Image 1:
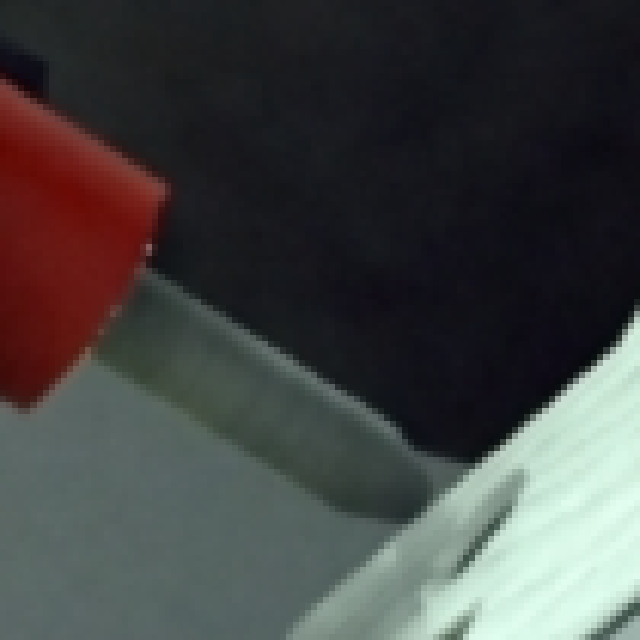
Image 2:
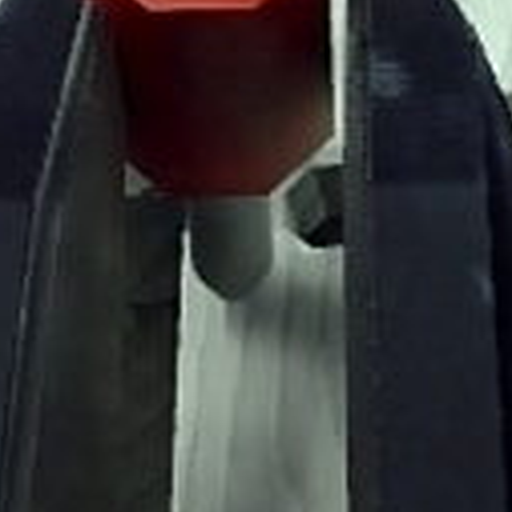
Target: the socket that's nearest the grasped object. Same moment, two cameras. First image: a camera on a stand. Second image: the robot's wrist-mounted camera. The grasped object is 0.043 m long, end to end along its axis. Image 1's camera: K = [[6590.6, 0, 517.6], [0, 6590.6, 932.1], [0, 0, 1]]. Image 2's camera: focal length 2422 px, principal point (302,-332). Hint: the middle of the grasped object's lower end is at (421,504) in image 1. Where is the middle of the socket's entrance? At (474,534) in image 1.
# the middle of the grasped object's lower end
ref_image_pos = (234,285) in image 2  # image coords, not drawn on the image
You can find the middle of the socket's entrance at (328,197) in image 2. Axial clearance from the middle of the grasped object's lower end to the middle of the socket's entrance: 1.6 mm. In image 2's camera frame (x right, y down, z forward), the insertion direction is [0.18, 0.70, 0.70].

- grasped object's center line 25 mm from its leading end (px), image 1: (60,276)
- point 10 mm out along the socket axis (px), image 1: (337,423)
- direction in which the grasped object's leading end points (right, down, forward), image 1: [0.81, 0.49, 0.33]
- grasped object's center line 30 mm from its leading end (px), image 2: (214,38)
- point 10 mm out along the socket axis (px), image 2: (305,122)
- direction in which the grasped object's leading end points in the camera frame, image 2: [0.02, 0.71, 0.70]
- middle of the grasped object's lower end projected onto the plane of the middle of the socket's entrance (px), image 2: (238,297)
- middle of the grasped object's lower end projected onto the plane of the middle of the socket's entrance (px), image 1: (442,521)

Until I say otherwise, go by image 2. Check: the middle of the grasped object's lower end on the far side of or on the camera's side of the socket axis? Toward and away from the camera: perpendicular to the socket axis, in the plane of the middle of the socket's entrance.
camera's side

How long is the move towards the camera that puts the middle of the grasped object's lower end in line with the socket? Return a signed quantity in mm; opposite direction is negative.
-5.4

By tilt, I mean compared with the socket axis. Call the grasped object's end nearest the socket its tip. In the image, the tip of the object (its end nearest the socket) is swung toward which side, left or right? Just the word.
left

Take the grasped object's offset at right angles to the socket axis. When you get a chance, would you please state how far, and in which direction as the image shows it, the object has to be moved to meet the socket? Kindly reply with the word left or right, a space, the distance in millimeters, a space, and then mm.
right 8.6 mm

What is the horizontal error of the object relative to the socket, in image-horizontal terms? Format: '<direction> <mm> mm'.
left 8.6 mm

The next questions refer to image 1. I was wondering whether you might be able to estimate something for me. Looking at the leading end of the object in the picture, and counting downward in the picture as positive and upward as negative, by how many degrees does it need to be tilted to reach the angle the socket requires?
+6°
